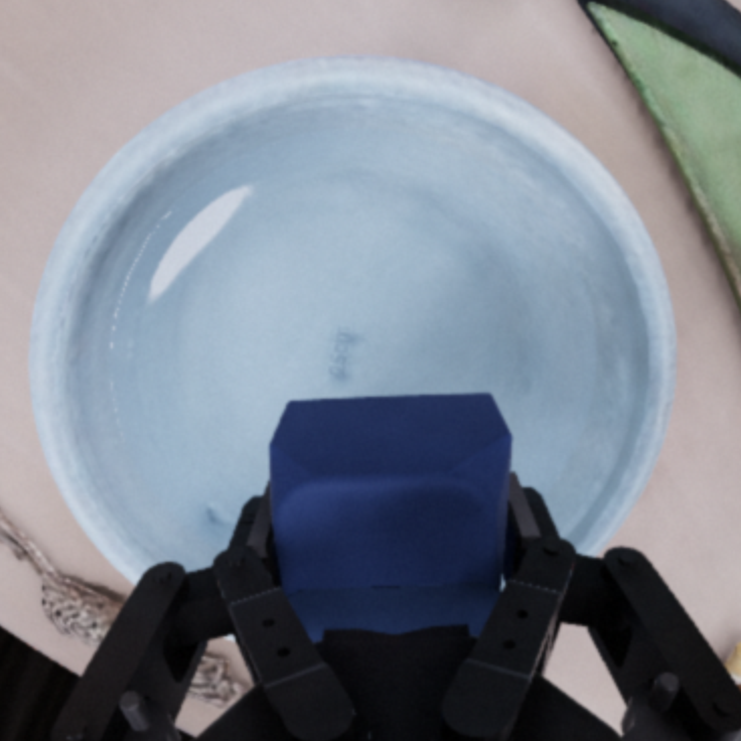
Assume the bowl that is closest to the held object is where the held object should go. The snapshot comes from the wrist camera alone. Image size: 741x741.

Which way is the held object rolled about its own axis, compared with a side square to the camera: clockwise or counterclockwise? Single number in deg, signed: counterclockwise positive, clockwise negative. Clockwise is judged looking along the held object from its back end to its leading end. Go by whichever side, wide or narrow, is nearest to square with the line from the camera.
1
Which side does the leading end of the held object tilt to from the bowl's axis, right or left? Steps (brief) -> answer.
Leading end at (393, 487)
50 mm back along its center line: (396, 582)
If it were straight, that would be at (406, 588)
The difference has a component of 9.8 px left
At about 3.79 px/mm, that's 9.8 / 3.79 = 2.6 mm
Its back end leans asin(2.6 / 50) = 3° that way, so its leading end points right
Answer: right
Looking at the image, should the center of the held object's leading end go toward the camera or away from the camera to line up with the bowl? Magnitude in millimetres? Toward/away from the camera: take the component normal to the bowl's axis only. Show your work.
Leading end at (393, 487), bowl at (353, 414)
Gap along the axis ≈ 36.5 mm
Pushed straight in, it lands at (386, 437)
Its miss has a component of 25.7 px away from the camera
Scale that way ≈ 2.3 px/mm
Offset = 25.7 / 2.3 = 11.2 mm
Answer: 11.2 mm toward
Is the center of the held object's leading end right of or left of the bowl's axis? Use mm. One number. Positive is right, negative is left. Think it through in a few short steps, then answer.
Leading end at (393, 487), bowl at (353, 414)
Gap along the axis ≈ 36.5 mm
Pushed straight in, it lands at (386, 437)
Its miss has a component of 31.6 px right
Scale that way ≈ 2.57 px/mm
Offset = 31.6 / 2.57 = 12.3 mm
Answer: 12.3
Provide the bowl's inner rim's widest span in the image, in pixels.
559
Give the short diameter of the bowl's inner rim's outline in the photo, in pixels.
519
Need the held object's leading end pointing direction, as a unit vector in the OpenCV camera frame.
[-0.06, -0.48, 0.87]
